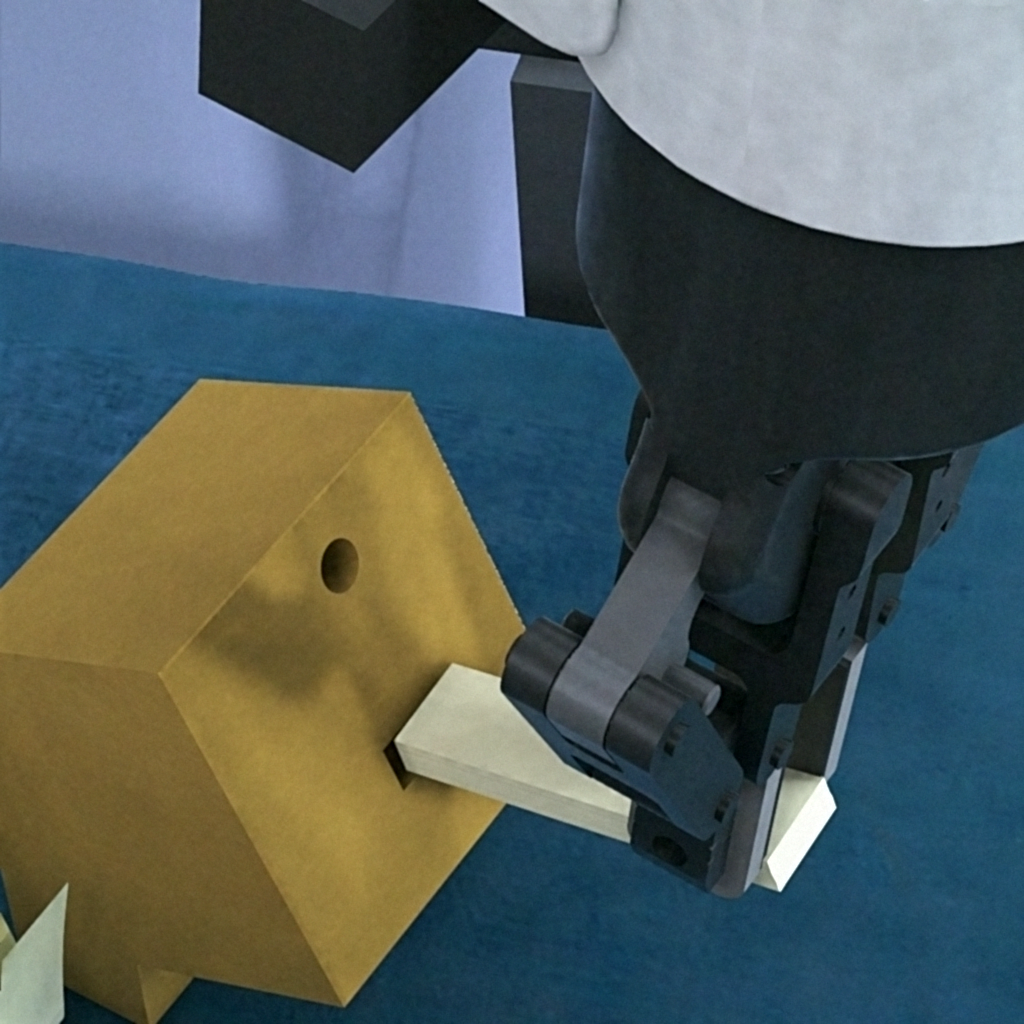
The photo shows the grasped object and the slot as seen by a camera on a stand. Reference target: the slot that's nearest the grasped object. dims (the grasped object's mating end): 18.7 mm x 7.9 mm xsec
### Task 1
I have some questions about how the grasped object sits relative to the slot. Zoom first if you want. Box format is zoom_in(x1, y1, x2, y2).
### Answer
zoom_in(390, 530, 690, 830)
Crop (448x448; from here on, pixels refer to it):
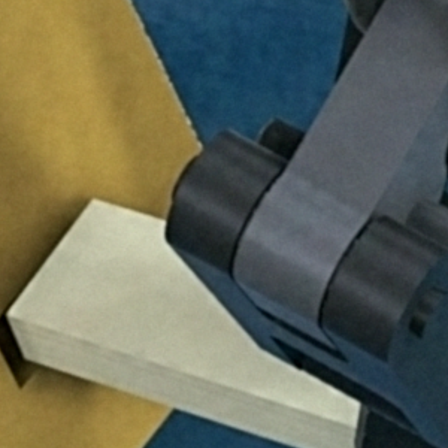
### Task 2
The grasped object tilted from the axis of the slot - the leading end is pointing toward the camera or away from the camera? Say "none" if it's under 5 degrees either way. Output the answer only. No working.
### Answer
toward
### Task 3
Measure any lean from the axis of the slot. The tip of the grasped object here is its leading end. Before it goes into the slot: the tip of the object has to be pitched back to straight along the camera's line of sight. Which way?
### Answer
Away from the lens
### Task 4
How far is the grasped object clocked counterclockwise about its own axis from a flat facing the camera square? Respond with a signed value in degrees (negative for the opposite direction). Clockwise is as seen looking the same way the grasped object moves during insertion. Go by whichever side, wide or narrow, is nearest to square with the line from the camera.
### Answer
-33
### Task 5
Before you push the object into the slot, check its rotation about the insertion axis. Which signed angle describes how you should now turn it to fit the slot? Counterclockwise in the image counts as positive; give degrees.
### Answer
-5°
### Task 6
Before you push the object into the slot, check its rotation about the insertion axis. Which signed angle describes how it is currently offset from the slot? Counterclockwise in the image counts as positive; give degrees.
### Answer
+5°
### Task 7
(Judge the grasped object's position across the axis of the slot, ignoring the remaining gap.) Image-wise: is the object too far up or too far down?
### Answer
Too far up
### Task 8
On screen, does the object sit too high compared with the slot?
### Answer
Yes
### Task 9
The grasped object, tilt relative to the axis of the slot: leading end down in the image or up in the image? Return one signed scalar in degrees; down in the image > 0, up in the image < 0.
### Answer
-8
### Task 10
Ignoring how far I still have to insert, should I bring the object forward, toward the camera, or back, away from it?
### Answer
I should bring it back.
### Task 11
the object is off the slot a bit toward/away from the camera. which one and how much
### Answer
toward, 3 mm
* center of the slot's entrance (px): (52, 301)
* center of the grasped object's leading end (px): (59, 278)
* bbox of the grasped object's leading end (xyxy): [6, 198, 111, 358]
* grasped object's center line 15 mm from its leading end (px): (164, 311)
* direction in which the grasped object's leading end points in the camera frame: [-0.81, -0.22, 0.54]
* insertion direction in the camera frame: [-0.76, -0.07, 0.65]
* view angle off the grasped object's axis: 57 degrees
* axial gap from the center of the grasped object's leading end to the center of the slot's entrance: 3 mm
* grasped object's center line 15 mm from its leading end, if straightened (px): (157, 291)
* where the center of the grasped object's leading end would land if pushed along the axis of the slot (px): (39, 275)
